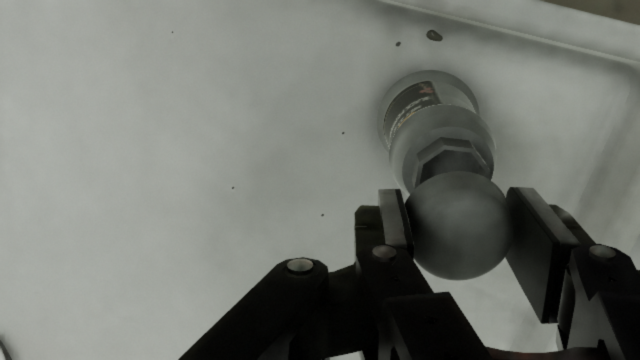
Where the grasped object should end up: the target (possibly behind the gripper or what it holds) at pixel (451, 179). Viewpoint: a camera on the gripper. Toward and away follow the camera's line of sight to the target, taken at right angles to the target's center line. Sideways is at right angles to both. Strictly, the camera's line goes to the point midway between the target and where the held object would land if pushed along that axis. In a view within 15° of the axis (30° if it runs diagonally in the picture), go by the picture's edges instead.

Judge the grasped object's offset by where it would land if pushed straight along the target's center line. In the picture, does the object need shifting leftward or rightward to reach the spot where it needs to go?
It needs shifting rightward.
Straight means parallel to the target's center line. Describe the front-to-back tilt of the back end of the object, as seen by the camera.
Leaning away from the camera
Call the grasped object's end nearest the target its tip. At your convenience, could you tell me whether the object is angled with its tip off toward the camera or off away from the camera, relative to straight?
Toward
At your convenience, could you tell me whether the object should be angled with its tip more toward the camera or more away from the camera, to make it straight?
Away
